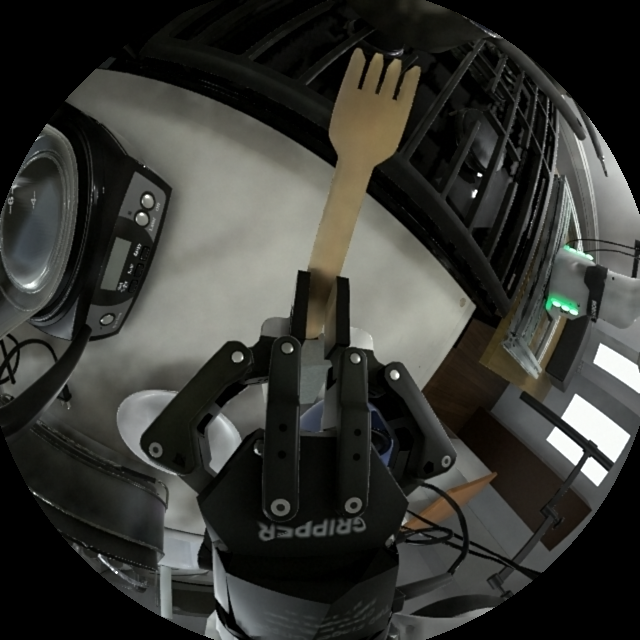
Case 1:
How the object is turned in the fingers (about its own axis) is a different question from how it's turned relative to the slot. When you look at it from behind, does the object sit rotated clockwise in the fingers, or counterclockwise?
clockwise
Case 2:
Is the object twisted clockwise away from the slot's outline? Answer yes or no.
Yes
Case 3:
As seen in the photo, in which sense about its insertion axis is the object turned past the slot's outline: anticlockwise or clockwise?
clockwise
